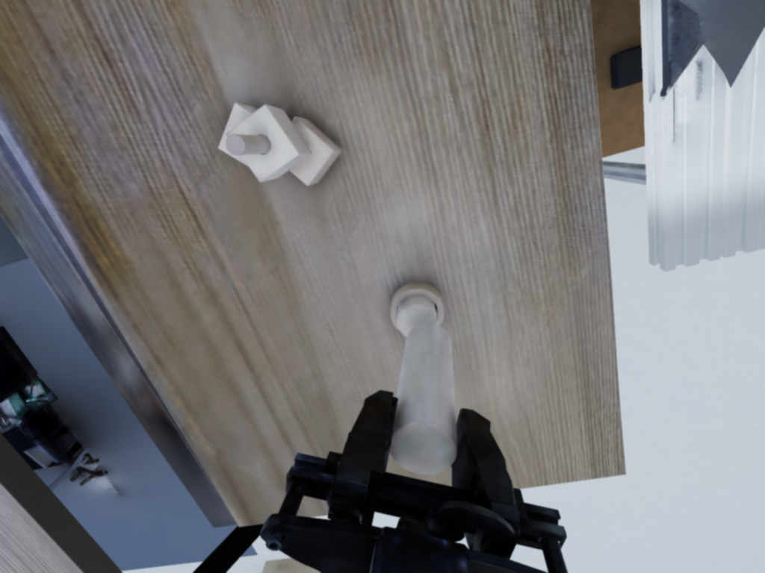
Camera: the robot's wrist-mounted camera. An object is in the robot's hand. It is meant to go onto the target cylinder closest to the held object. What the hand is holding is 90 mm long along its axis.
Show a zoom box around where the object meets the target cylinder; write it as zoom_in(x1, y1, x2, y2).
zoom_in(300, 260, 520, 480)
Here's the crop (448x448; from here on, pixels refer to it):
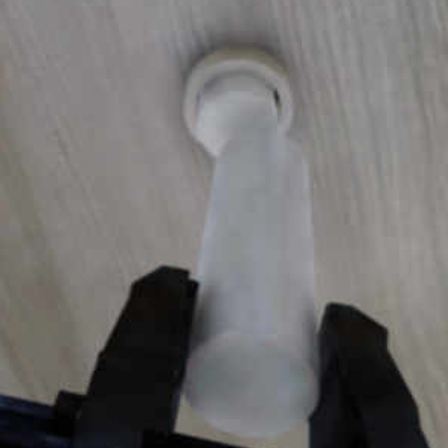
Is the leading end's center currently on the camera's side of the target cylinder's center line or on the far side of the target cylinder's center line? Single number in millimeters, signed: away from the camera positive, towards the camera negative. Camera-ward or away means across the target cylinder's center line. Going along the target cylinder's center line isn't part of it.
2.9
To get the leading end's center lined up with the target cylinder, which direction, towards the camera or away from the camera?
Towards
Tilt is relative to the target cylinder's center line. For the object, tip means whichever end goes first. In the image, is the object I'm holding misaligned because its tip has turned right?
Yes
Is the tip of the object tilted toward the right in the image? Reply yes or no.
yes
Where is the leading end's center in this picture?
(261, 169)
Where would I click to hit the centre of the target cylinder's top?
(237, 127)
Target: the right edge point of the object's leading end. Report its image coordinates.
(308, 169)
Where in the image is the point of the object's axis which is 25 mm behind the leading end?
(259, 213)
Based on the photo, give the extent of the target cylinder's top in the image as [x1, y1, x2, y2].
[196, 91, 278, 163]
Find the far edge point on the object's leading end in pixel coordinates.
(263, 208)
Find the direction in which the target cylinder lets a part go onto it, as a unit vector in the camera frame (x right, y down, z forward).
[0.08, -0.37, 0.93]
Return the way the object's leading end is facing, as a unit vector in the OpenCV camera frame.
[0.15, -0.37, 0.92]
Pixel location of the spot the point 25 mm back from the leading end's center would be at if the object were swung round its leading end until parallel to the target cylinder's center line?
(265, 213)
